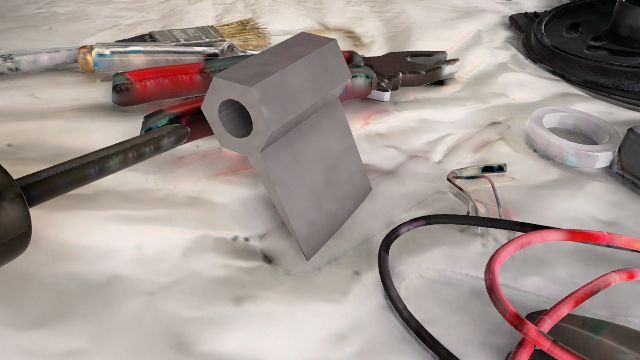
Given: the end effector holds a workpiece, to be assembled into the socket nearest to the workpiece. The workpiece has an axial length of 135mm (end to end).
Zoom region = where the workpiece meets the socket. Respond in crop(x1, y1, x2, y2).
crop(100, 10, 290, 200)
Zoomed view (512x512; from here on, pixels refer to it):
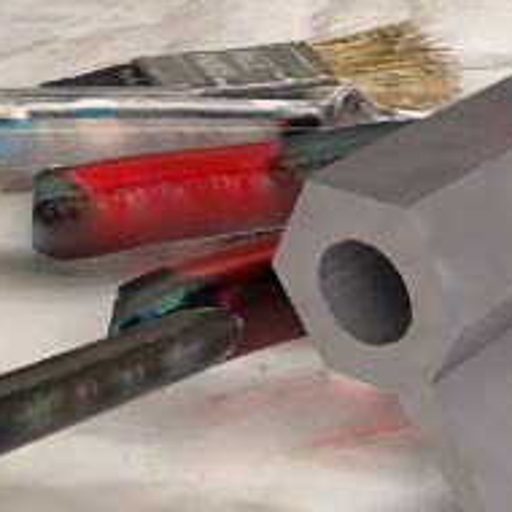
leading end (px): x=237, y=323
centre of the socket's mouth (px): x=364, y=293
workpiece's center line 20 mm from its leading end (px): x=76, y=385
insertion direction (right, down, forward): [0.52, -0.48, 0.71]
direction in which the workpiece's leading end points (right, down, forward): [0.47, -0.34, 0.82]
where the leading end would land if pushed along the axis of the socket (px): x=345, y=261
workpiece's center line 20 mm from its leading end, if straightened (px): x=73, y=419

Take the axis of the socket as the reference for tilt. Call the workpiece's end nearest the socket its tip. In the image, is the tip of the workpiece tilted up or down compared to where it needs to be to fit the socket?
down

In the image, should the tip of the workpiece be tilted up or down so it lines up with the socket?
up

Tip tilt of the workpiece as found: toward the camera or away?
As found, the tip is tilted 9° away from the camera.
